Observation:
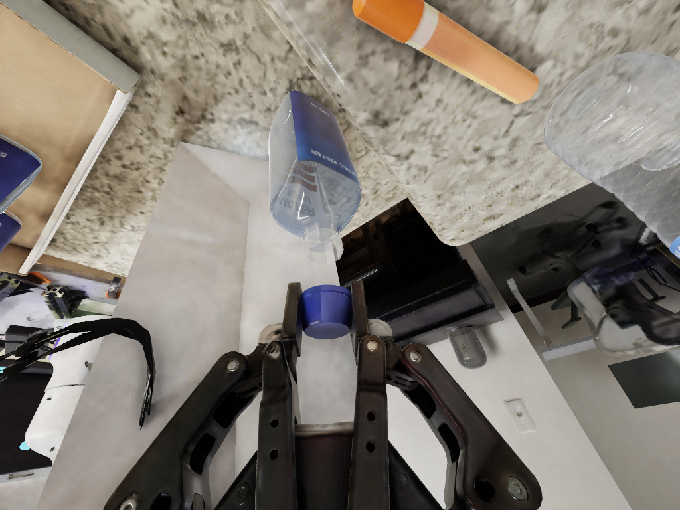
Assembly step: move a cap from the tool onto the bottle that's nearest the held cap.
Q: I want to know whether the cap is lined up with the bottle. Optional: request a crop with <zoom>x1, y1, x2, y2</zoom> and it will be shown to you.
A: <zoom>240, 210, 380, 350</zoom>
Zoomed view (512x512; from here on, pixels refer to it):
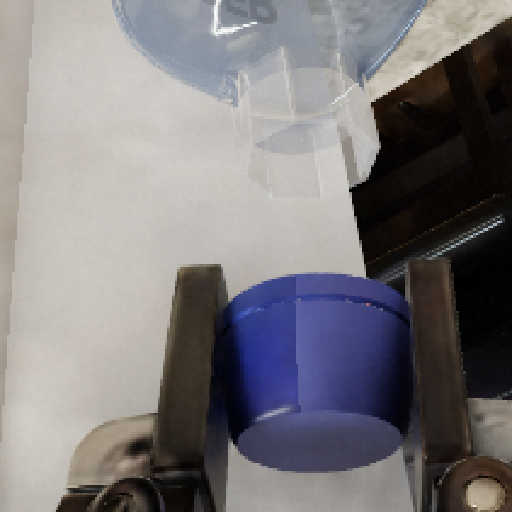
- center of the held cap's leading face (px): [317, 317]
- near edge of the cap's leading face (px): [310, 267]
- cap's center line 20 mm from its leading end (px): [319, 434]
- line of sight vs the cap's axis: 62 degrees
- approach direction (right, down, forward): [-0.16, -0.79, 0.59]
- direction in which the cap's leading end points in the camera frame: [-0.05, -0.79, 0.61]
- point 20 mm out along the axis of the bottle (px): [323, 256]
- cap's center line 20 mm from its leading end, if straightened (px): [334, 433]
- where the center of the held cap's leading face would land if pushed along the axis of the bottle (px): [298, 177]

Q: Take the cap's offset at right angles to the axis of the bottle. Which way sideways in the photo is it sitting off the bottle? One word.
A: left

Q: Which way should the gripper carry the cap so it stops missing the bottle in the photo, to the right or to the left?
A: It should carry it to the right.

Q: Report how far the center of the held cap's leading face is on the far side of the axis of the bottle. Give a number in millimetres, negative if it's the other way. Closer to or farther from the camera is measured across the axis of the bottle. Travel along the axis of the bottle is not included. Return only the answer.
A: +4.0

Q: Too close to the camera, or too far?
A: Too far.

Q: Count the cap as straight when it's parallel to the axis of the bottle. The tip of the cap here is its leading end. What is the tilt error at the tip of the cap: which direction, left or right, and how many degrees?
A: Right, 6°

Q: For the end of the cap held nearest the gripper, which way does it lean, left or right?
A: left

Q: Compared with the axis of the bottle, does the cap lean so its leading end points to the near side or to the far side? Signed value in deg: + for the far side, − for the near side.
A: +1
